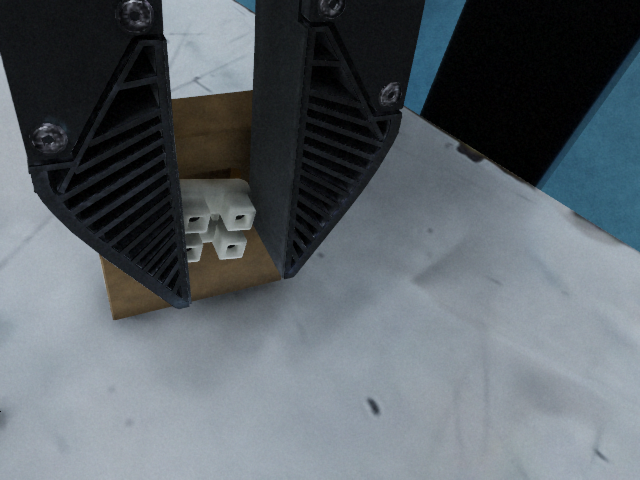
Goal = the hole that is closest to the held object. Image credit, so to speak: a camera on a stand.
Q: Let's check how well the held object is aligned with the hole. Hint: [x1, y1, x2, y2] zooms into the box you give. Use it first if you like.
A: [90, 110, 260, 280]
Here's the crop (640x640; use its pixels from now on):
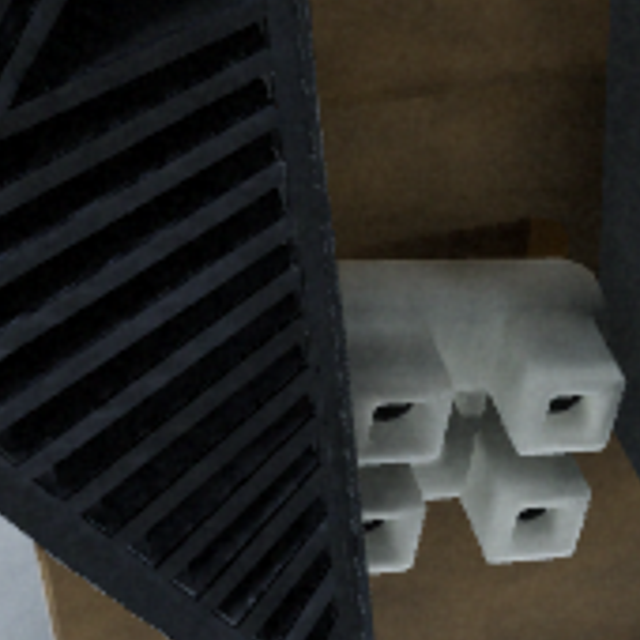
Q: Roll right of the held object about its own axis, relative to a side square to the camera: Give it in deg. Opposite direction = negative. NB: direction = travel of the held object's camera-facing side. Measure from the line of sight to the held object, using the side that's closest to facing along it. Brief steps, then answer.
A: Across its leading end, its midline runs from (257, 351) to (560, 341)
Square to the camera, that would run from (265, 407) to (559, 287)
So it's rolled about 28° right
Final answer: 28
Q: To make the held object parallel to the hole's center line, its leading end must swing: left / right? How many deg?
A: 2° right
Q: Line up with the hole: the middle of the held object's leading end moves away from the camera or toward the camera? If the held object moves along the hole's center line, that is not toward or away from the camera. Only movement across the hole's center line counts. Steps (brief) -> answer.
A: Leading end at (414, 346), hole at (397, 336)
Gap along the axis ≈ 3.8 mm
Pushed straight in, it lands at (399, 307)
Its miss has a component of 26.4 px toward the camera
Scale that way ≈ 8.89 px/mm
Offset = 26.4 / 8.89 = 3.0 mm
Final answer: Away
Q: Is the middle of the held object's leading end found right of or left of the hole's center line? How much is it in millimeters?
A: 0.9 mm right
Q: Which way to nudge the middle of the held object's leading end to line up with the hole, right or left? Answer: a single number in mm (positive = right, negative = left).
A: -0.9
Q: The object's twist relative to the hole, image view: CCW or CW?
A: CW
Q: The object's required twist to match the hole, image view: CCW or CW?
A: CCW
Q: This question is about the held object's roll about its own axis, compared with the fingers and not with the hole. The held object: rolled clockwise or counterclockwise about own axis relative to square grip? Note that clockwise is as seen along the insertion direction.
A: Clockwise
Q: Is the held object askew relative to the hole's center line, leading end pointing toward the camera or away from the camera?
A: Away
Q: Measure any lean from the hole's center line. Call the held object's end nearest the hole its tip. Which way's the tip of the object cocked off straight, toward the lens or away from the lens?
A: Away
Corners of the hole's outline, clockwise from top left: (213, 270), (572, 211), (554, 393), (228, 456)
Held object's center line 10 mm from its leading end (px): (455, 440)
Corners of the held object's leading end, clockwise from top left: (274, 250), (586, 248), (535, 429), (241, 444)
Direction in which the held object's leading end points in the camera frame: [-0.41, -0.68, 0.61]
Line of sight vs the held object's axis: 44°
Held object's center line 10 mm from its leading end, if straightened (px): (453, 453)
